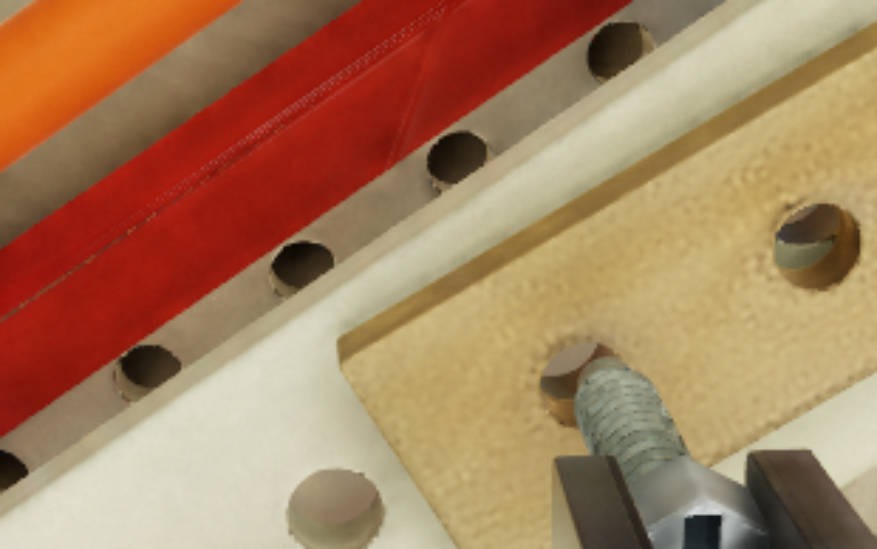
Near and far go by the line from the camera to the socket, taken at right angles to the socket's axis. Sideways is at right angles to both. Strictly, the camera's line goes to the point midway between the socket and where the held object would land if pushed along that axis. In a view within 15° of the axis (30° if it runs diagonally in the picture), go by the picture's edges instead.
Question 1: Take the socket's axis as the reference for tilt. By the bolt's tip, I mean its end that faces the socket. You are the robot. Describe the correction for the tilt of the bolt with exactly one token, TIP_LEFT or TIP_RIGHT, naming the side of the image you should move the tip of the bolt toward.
TIP_LEFT
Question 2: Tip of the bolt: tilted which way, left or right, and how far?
2° to the right
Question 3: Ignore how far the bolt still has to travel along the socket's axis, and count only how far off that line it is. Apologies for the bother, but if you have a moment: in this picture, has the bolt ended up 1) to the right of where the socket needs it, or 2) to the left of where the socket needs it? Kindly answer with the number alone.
1
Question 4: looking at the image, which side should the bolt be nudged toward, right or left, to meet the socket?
left
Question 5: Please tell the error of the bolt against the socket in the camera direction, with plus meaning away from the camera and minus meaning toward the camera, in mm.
-1.9 mm
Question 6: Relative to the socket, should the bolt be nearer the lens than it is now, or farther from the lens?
Farther
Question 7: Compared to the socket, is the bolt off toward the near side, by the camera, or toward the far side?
Toward the near side, 1.9 mm.
